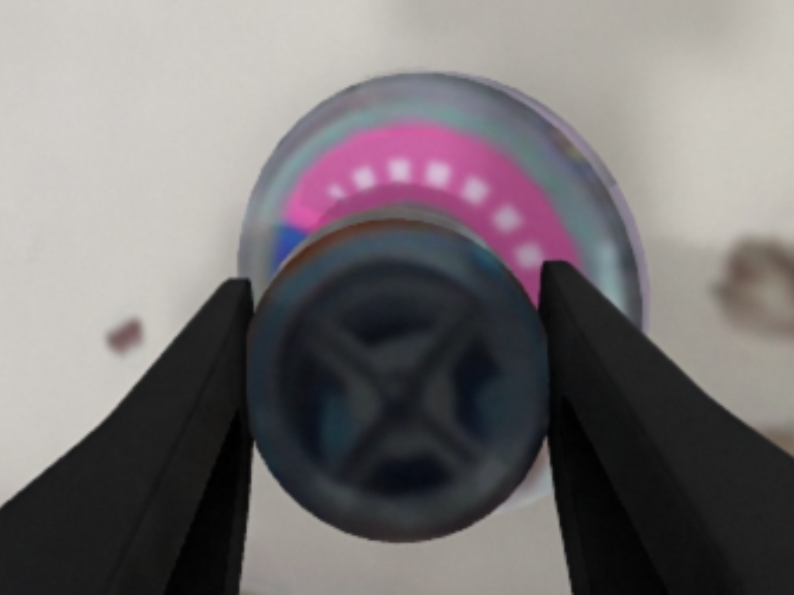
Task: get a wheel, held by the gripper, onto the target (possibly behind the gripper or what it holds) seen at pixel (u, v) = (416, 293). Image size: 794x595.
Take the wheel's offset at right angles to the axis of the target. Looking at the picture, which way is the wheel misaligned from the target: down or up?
Down

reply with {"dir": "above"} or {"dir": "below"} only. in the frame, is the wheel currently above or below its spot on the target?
{"dir": "below"}

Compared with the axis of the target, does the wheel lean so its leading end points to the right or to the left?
Left

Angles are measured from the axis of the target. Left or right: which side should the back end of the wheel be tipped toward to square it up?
Left

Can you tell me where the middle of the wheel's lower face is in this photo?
(395, 355)

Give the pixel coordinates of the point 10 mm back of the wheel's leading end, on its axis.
(396, 382)

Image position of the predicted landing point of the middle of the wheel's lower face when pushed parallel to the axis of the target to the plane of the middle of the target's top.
(419, 336)

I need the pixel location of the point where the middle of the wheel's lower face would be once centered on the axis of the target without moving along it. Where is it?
(393, 309)

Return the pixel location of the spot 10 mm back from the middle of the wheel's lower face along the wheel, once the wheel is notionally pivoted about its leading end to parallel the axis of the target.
(361, 382)
